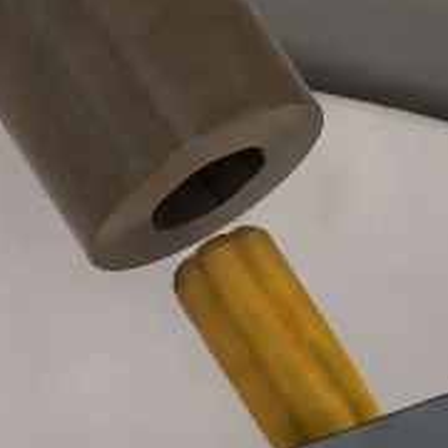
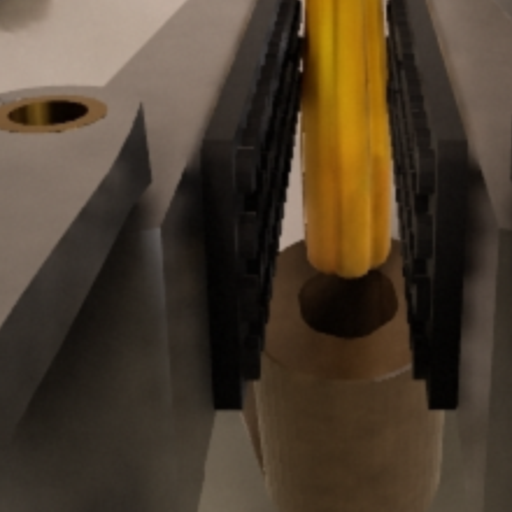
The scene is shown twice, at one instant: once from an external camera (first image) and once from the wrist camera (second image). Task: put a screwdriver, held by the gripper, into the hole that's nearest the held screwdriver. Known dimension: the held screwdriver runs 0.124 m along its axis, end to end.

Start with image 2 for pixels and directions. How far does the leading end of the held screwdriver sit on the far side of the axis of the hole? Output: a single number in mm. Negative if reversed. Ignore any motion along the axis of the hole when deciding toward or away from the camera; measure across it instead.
3.5
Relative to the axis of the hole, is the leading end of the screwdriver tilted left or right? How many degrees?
0.4° left
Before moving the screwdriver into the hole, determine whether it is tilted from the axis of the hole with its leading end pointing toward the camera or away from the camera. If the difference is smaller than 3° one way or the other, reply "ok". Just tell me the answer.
ok
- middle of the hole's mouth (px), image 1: [208, 188]
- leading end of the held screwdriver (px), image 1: [211, 249]
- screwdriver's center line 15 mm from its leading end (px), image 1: [283, 360]
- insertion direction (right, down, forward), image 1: [-0.54, -0.79, 0.29]
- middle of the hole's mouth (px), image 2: [348, 300]
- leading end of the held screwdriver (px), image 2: [347, 255]
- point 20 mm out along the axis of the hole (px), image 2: [345, 200]
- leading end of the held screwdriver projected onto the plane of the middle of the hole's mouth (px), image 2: [348, 282]
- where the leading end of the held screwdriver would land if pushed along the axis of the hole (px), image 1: [184, 208]
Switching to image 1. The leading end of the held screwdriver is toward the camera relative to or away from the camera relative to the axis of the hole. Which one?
away
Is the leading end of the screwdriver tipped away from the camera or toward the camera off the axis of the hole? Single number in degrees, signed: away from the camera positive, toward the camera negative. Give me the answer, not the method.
0.2
